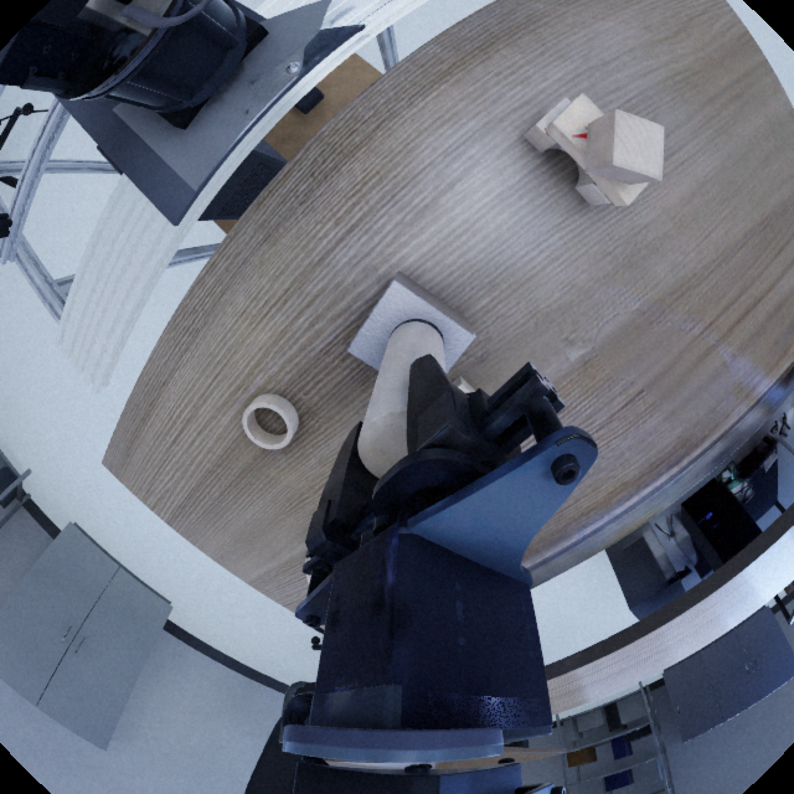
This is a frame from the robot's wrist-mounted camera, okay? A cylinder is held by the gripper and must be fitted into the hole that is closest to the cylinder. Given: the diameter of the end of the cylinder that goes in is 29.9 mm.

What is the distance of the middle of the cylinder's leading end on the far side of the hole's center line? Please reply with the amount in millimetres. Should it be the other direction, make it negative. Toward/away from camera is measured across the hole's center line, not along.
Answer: 0.2

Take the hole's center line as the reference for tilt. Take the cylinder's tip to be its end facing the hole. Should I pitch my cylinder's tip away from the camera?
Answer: Yes.

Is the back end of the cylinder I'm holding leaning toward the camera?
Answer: No.
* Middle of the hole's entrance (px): (416, 346)
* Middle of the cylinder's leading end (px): (415, 348)
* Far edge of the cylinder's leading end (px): (414, 373)
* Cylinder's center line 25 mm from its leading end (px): (413, 367)
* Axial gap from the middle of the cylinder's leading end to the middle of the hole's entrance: 3.1 mm
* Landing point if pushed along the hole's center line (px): (415, 346)
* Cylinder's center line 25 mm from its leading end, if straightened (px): (414, 365)
